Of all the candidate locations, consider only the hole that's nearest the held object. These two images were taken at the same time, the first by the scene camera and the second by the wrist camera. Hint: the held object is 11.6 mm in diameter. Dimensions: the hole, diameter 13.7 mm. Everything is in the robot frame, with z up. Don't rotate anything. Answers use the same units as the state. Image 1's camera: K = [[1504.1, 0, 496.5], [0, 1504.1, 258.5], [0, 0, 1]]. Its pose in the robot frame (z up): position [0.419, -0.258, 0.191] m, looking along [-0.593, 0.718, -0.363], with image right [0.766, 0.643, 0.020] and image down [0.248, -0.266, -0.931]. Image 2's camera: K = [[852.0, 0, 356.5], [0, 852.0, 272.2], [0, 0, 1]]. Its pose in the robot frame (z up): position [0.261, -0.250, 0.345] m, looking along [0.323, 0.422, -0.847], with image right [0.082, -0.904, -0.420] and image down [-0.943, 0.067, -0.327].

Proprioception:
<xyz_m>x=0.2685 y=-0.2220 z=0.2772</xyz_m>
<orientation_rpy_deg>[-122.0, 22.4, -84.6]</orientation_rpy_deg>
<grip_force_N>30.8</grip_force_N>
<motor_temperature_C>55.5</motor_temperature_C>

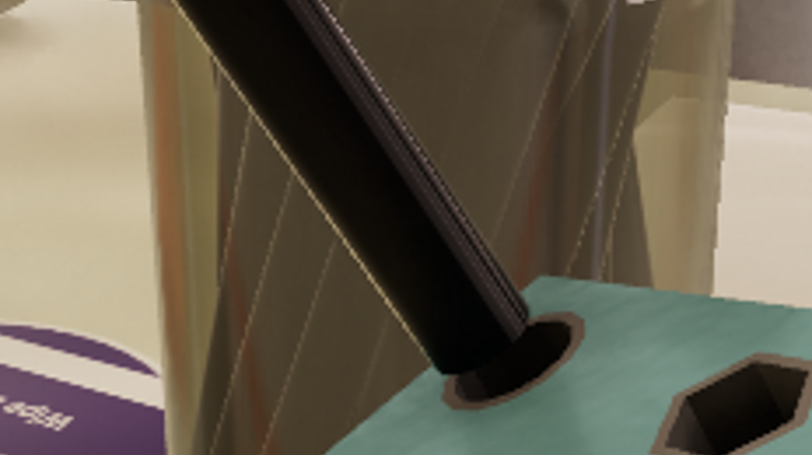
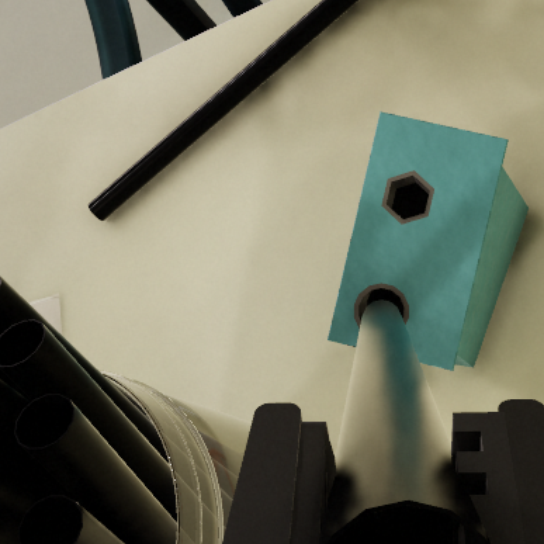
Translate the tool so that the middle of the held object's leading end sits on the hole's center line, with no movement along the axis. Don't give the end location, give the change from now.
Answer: x=0.0020 y=0.0002 z=0.0009

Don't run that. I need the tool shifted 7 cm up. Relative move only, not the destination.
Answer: x=0.0000 y=0.0000 z=0.0700
